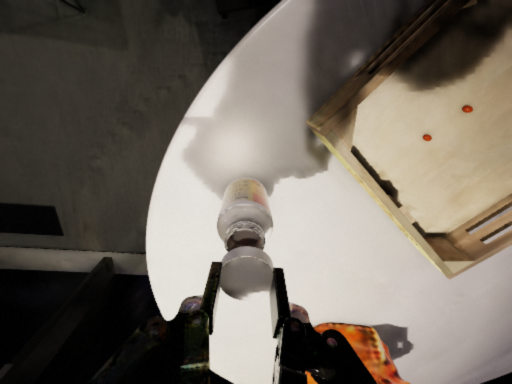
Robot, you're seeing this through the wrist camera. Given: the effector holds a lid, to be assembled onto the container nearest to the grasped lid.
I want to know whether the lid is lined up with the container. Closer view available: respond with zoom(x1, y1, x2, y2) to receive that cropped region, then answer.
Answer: zoom(210, 210, 330, 330)
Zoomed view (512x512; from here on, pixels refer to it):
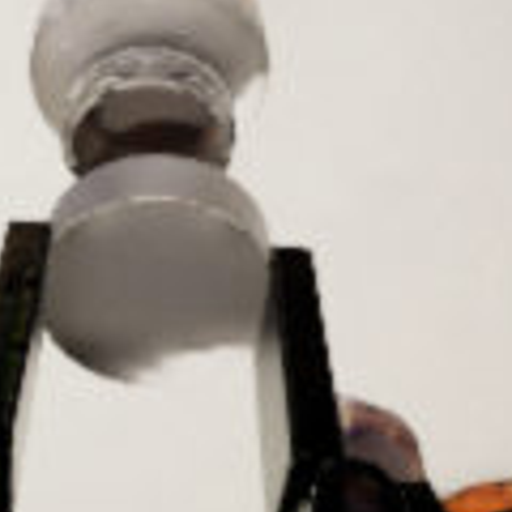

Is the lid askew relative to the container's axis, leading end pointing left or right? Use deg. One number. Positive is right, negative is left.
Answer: 1

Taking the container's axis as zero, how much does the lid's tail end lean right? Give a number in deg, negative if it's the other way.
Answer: -1

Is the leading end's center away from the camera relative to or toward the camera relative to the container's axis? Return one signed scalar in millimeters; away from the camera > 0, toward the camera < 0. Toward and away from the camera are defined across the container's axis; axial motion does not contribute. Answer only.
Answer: -4

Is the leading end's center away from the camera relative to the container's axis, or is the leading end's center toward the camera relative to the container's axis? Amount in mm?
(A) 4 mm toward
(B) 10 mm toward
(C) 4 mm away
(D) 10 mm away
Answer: A

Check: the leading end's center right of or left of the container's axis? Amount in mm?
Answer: 2 mm right

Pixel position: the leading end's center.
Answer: (156, 249)

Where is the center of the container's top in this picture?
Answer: (148, 150)

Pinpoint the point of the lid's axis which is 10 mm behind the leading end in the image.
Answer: (155, 292)

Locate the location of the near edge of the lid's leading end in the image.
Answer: (158, 153)

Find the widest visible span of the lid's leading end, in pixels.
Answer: 228

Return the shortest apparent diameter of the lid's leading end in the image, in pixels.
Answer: 182

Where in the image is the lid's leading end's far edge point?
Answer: (155, 337)

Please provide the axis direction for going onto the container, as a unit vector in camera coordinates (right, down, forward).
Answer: [-0.03, -0.43, 0.90]

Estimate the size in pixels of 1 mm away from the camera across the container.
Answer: 3.8

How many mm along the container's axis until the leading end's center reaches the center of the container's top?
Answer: 30 mm

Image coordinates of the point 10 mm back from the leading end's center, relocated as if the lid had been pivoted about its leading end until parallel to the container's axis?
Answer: (156, 296)

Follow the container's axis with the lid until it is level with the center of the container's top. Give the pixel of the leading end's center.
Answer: (157, 136)

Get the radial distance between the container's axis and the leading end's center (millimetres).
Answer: 4
